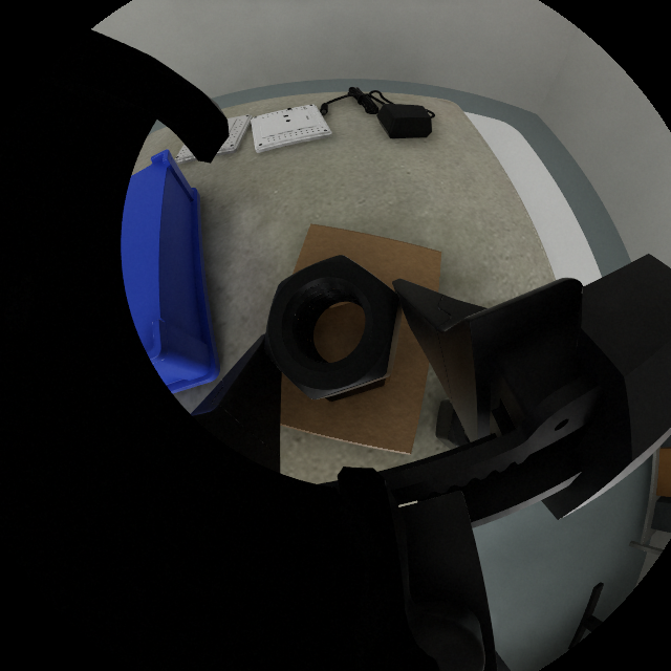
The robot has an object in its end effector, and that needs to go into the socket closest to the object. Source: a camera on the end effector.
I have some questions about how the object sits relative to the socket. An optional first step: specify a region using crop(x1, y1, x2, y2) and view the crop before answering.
crop(230, 240, 440, 450)
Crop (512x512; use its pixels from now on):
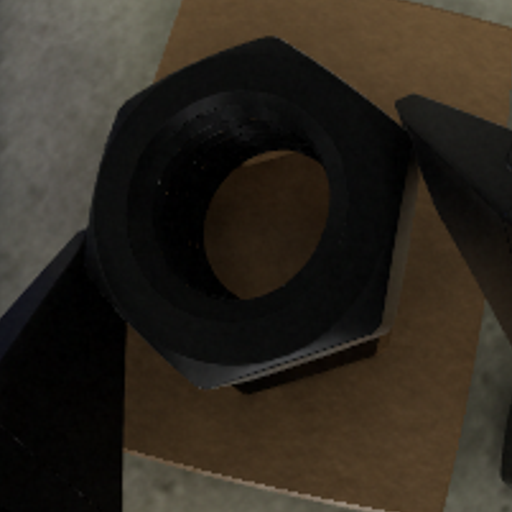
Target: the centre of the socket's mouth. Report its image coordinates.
[278, 251]
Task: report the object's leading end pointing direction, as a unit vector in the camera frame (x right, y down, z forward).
[0.29, 0.15, 0.95]
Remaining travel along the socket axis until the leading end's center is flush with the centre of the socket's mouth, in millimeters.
Unclear when looking along the axis: about 10 to 25 mm. A look from the side would settle it.
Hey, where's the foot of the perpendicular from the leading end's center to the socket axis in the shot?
[279, 235]
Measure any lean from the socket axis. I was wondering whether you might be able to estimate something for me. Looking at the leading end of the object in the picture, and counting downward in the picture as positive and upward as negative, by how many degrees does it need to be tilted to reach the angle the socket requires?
+6°
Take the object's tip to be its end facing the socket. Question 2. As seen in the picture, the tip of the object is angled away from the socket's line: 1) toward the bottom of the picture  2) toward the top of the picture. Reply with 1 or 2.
2
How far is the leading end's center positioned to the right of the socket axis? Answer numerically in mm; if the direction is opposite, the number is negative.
0
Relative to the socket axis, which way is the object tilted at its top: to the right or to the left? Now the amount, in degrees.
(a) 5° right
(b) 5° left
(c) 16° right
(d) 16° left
d
